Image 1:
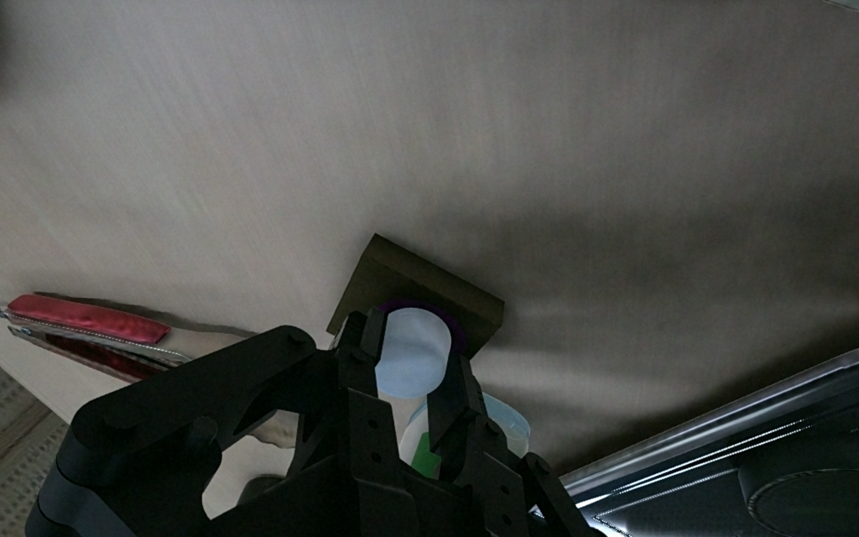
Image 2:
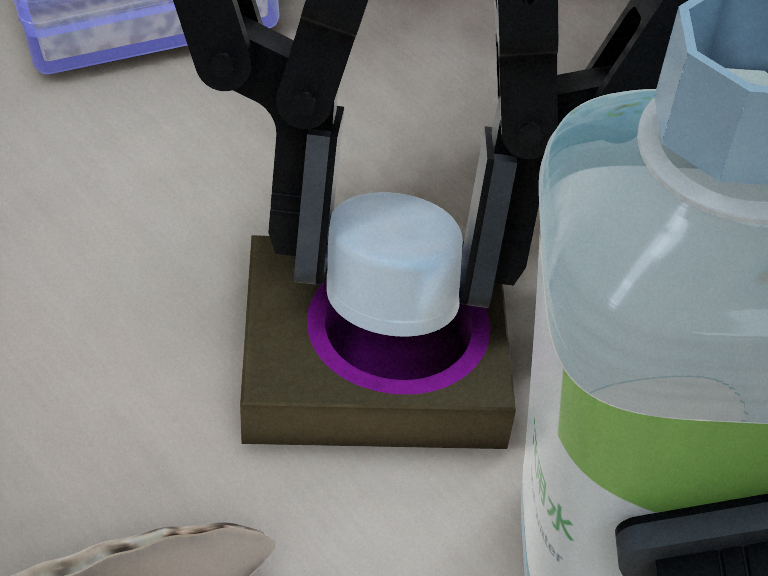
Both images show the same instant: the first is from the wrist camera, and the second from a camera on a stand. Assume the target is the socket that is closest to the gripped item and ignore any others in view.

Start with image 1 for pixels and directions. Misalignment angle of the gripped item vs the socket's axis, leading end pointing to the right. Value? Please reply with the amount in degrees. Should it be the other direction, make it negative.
-6
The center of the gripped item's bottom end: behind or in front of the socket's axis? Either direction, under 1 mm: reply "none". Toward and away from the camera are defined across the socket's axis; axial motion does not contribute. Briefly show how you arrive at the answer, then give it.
Image 1: leading end at [413, 339], socket at [416, 337]
Image 2: leading end at [392, 295], socket at [398, 322]
Let g be the gap along the axis, d the offset away from image 1's camera, and s the offset to the right in image 1
s ≈ -0.9 mm
In image 1 it looks 1.3 mm out along the axis: 0.75 g + 0.66 d = 1.3
In image 2 it looks 6.2 mm out along the axis: 0.64 g - 0.73 d + 0.23 s = 6.2
Solving: g = 5.3 mm, d = -4.1 mm
Answer: in front
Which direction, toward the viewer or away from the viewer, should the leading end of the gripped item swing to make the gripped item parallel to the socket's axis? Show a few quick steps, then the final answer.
If it were straight, the gripped item would be seen about 49° from end-on
It's seen about 37° from end-on
Its tail end leans 49 - 37 = 12° toward the viewer, so its leading end points away from the viewer
Answer: toward
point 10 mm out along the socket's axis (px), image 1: [410, 354]
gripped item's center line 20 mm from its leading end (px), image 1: [408, 371]
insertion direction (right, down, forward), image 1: [0.22, -0.59, 0.78]
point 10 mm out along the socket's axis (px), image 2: [401, 295]
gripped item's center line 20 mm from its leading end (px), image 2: [403, 226]
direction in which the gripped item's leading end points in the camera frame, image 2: [-0.12, 0.81, 0.58]
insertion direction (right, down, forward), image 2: [-0.06, 0.66, 0.75]
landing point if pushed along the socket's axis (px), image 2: [391, 310]
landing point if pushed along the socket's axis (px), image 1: [416, 330]
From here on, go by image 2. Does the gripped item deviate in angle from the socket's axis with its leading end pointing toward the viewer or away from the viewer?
toward
